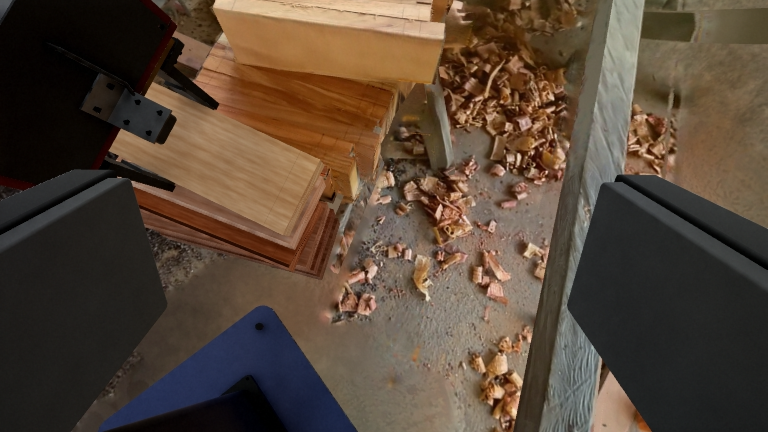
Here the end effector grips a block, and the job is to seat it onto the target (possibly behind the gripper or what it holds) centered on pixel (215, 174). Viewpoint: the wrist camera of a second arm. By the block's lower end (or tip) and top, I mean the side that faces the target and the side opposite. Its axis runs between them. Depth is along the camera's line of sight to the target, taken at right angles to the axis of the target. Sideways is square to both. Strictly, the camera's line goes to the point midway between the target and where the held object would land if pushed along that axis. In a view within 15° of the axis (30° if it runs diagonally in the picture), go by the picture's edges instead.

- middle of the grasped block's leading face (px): x=215, y=157
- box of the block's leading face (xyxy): [108, 82, 324, 236]
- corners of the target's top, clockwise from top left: x=149, y=112, x=323, y=176, x=289, y=244, x=106, y=172
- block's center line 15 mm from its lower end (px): x=207, y=152
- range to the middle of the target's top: 40.7 cm
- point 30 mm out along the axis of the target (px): x=201, y=160
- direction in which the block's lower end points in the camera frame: [0.03, 0.10, 0.99]
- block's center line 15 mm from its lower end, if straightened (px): x=208, y=149
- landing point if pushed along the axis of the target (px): x=221, y=164
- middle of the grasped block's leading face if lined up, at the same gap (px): x=208, y=167
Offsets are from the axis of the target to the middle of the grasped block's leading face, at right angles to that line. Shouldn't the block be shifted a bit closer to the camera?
Yes
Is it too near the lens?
No
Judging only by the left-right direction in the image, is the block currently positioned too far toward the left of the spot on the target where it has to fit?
No
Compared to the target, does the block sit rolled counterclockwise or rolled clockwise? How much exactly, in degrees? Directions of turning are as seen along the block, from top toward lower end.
4 deg clockwise
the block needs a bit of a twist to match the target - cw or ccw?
ccw
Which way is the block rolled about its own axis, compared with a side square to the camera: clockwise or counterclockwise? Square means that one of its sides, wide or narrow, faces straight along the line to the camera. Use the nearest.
counterclockwise
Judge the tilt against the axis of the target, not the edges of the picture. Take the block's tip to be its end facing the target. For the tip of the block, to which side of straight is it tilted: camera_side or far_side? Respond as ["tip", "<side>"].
["tip", "far_side"]
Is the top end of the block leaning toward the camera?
Yes
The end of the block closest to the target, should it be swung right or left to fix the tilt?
It should be swung left.
